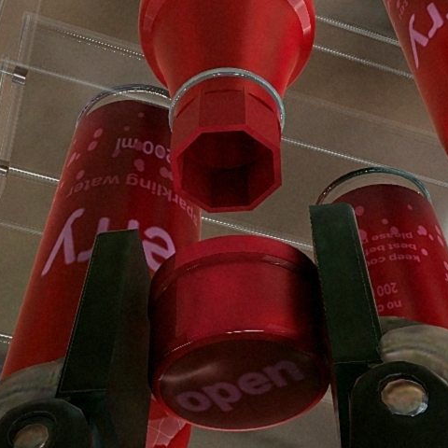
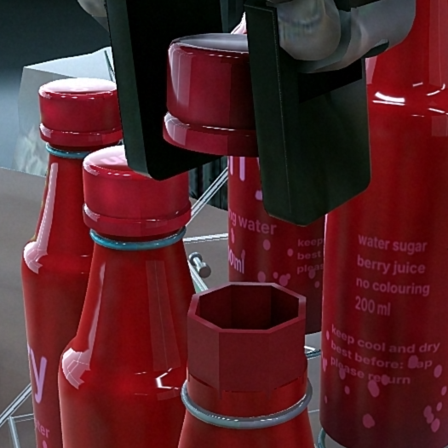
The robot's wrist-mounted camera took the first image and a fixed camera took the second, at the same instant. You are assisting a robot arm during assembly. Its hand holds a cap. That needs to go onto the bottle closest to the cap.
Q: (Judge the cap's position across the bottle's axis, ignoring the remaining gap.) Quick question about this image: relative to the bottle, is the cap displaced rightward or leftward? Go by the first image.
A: It's displaced rightward.

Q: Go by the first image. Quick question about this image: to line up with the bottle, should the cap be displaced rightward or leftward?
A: It should be displaced leftward.

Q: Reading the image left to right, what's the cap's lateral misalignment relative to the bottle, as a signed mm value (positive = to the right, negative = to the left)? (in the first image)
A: +1.8 mm

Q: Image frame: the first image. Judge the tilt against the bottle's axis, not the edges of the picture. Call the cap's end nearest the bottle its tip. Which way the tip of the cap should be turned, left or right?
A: It should be turned to the right.

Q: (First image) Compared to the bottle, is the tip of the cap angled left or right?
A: Left.

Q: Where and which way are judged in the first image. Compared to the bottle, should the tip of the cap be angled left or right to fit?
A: Right.

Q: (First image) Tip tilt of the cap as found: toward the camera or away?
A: As found, the tip is tilted 4° toward the camera.

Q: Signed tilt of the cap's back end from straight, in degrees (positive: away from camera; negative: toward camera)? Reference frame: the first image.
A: +4°
